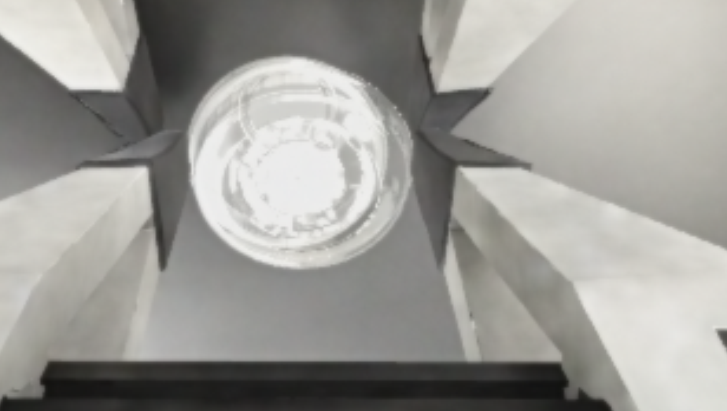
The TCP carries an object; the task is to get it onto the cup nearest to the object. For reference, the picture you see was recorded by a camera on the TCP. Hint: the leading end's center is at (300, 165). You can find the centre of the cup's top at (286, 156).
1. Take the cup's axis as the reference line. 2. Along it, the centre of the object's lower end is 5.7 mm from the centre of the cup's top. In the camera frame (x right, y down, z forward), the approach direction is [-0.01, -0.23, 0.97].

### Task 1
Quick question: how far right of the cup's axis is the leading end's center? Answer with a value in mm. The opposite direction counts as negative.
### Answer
3.0

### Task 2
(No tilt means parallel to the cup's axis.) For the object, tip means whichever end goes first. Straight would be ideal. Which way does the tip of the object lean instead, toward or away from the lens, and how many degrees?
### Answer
Toward the lens, 12°

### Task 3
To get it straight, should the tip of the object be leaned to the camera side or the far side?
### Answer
Lean it 12° to the far side.

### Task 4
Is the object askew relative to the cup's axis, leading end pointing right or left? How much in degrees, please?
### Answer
1° right
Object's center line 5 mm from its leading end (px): (300, 179)
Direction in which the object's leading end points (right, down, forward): [0.00, -0.44, 0.90]
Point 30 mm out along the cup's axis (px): (286, 215)
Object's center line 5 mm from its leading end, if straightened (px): (301, 174)
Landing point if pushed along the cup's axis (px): (300, 156)
